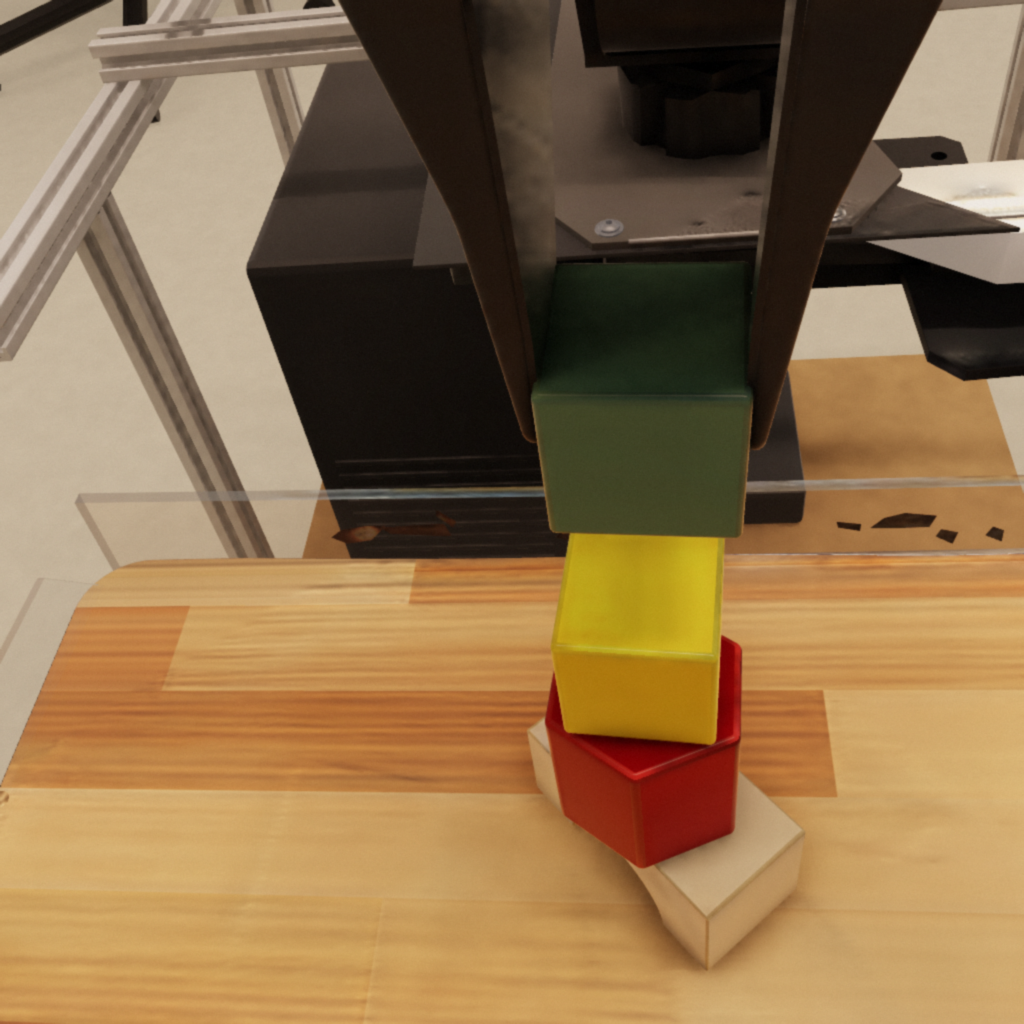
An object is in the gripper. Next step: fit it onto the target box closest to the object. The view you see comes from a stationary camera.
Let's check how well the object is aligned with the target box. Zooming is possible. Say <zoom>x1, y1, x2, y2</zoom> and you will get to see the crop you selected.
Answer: <zoom>360, 260, 860, 760</zoom>
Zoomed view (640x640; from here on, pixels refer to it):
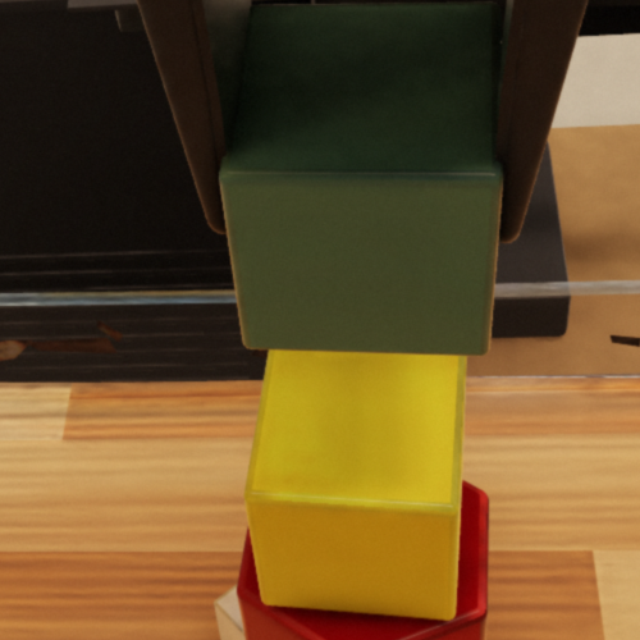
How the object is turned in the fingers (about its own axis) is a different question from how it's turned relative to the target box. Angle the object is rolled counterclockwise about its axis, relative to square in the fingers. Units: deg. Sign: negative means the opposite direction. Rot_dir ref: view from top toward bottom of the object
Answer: +1.5
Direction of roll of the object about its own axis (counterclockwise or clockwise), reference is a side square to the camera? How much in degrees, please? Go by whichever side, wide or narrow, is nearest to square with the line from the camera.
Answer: clockwise, 4.0°
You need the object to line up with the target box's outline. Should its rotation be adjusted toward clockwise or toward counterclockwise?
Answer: It should be adjusted toward clockwise.
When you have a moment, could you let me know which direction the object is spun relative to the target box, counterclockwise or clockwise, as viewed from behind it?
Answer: Counterclockwise
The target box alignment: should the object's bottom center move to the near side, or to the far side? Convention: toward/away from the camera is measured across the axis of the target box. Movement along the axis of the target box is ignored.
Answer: near side
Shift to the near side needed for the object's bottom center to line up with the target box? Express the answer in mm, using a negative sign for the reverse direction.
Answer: +1.9
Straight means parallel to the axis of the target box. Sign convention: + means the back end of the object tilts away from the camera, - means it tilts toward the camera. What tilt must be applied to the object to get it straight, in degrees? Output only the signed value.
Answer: +2.9
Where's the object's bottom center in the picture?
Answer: (370, 265)
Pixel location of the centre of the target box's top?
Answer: (357, 415)
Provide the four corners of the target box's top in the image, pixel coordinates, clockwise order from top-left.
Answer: (269, 331), (467, 341), (456, 511), (239, 494)
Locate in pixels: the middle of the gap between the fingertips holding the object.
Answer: (374, 234)
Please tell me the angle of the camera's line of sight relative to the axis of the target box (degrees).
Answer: 38.0°
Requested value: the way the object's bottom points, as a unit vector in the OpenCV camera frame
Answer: [0.12, 0.63, 0.77]
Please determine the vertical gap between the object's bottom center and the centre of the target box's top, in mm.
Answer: 27.8 mm
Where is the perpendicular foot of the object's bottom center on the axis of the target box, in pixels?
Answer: (349, 277)
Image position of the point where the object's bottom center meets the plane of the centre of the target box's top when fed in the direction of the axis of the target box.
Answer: (375, 404)
